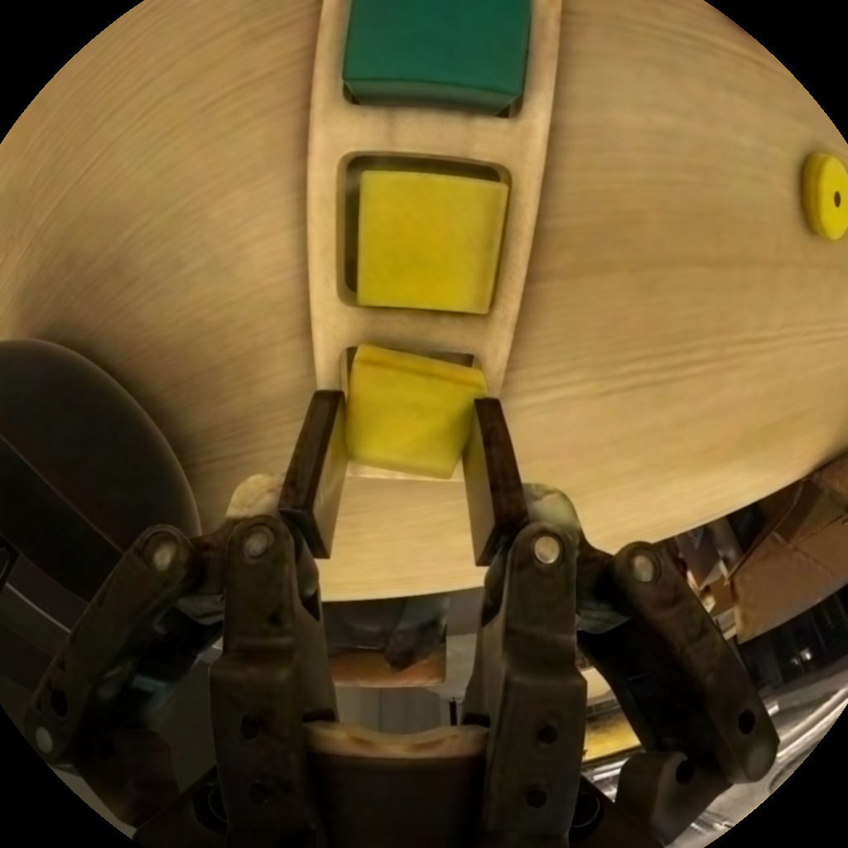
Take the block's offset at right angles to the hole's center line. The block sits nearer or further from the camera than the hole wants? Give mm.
Nearer, 4.8 mm.
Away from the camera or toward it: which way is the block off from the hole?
toward
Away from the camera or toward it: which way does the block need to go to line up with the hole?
away
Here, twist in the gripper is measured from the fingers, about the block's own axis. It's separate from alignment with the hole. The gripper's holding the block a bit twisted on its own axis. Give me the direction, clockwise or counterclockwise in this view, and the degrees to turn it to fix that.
Counterclockwise, 11.1°
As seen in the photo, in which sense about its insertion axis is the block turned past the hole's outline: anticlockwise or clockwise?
clockwise
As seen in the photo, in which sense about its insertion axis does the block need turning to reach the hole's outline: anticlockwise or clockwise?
anticlockwise
